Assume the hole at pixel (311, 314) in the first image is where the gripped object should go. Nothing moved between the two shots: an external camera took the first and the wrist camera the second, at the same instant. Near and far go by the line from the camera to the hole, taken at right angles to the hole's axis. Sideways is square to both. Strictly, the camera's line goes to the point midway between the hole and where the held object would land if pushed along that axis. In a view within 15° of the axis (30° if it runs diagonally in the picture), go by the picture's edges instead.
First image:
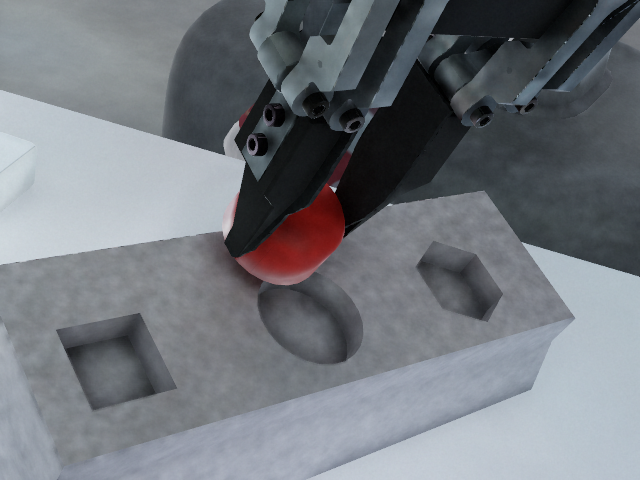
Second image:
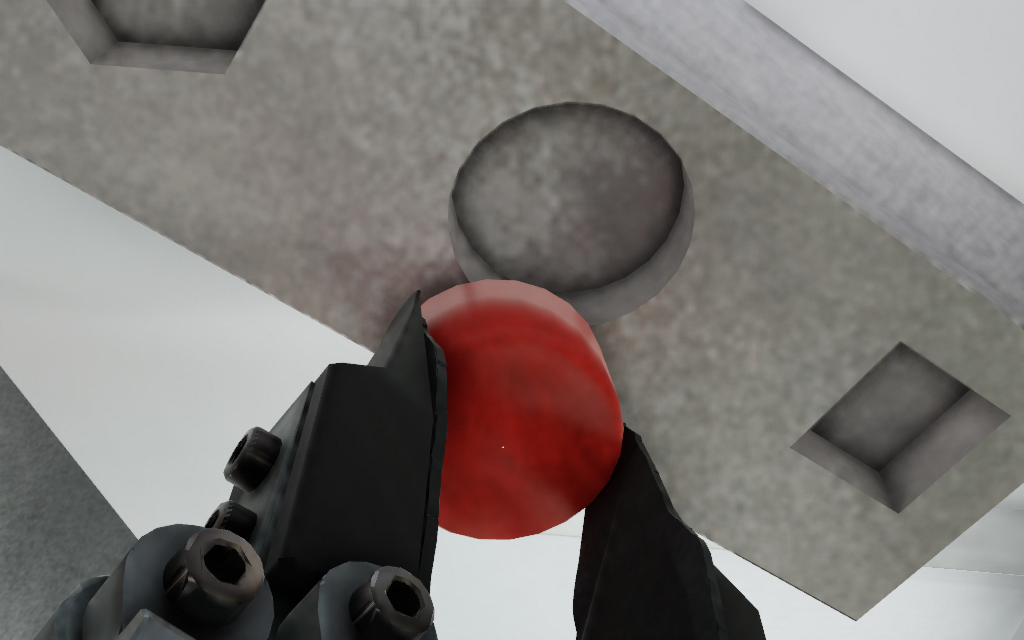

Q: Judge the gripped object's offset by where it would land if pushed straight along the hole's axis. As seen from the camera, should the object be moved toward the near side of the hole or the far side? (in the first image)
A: near
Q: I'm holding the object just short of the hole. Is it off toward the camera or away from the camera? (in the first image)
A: It's off away from the camera.
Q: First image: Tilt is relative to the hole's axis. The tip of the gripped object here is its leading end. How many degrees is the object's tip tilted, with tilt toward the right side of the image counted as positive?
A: -6°
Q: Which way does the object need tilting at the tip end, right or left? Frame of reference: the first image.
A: Right
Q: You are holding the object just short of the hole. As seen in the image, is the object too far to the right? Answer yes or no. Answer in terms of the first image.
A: No
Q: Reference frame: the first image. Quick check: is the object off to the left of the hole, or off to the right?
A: It's off to the left.
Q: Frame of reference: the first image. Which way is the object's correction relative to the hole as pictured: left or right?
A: Right
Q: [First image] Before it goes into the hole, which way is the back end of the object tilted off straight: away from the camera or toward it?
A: The back end is tilted 5° toward the camera.
